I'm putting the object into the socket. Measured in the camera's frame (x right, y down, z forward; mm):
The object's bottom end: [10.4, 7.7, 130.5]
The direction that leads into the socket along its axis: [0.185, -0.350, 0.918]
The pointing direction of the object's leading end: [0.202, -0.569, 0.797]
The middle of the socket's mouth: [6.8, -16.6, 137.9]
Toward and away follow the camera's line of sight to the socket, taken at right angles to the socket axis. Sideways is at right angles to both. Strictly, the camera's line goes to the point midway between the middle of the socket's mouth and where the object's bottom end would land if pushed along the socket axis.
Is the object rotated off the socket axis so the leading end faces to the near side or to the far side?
near side
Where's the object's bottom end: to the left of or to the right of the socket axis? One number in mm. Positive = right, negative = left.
12.6
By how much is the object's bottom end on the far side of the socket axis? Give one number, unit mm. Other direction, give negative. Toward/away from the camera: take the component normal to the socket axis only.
16.9
